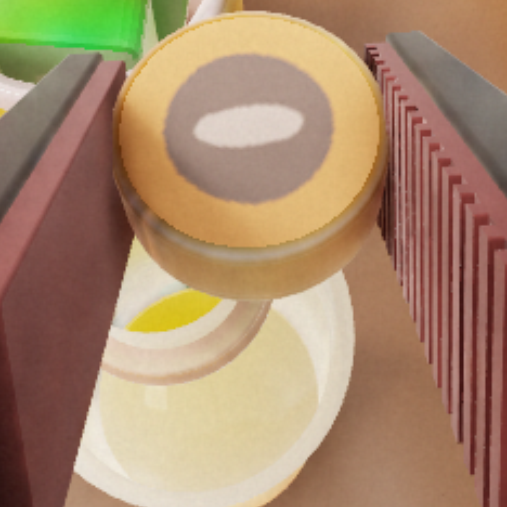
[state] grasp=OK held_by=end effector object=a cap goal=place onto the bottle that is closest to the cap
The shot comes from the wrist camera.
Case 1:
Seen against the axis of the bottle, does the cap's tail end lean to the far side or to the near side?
far side

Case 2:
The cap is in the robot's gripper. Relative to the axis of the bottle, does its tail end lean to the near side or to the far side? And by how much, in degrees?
far side, 5°

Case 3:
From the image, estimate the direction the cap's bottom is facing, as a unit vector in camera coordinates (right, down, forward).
[0.04, 0.43, 0.90]

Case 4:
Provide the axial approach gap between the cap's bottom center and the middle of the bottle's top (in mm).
26 mm

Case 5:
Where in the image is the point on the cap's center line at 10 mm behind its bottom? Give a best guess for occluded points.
[249, 140]

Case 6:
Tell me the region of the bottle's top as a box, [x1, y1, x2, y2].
[49, 157, 271, 374]

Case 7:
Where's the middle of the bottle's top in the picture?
[159, 261]

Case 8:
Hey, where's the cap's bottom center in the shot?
[252, 177]

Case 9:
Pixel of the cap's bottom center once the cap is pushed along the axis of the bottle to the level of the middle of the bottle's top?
[253, 237]

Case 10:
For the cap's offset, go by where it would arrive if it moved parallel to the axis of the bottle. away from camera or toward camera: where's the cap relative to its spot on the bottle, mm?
away from camera, 1 mm
